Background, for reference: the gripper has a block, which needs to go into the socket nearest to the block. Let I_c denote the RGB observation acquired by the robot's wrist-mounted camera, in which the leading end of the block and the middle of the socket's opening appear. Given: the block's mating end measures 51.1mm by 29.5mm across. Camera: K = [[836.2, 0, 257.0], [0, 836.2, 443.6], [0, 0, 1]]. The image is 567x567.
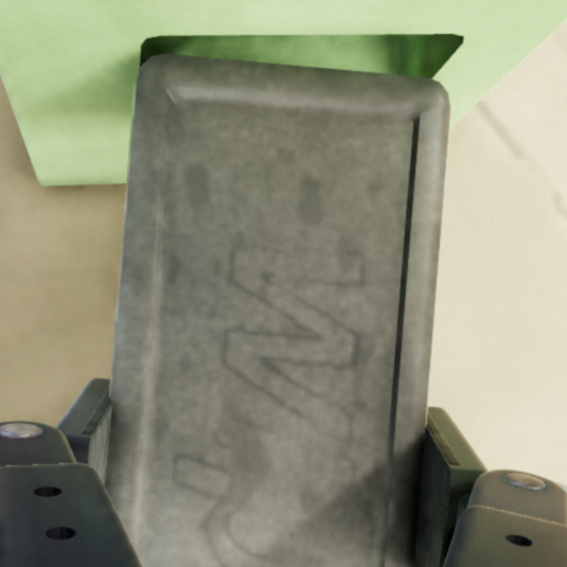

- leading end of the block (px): (291, 96)
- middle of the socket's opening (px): (291, 76)
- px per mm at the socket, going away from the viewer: 2.3
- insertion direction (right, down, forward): [-0.08, -1.00, -0.03]
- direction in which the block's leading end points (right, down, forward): [0.08, -1.00, -0.01]
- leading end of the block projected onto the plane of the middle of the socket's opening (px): (289, 72)
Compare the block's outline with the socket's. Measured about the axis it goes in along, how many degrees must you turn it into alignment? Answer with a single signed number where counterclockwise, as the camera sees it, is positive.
-7 degrees
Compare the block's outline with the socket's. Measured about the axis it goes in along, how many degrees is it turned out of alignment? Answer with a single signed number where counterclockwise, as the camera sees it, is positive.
+7 degrees
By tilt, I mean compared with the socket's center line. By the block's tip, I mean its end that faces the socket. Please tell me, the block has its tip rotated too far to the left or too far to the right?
Too far to the right.
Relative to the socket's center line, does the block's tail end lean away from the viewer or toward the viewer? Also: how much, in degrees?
2 deg toward
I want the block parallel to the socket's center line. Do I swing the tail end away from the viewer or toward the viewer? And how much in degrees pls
2 deg away
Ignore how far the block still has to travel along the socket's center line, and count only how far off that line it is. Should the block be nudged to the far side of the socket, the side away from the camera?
Yes
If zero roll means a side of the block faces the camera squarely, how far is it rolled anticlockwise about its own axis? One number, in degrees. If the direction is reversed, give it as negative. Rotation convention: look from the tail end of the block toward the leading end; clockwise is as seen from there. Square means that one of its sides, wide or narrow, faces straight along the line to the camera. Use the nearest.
-2
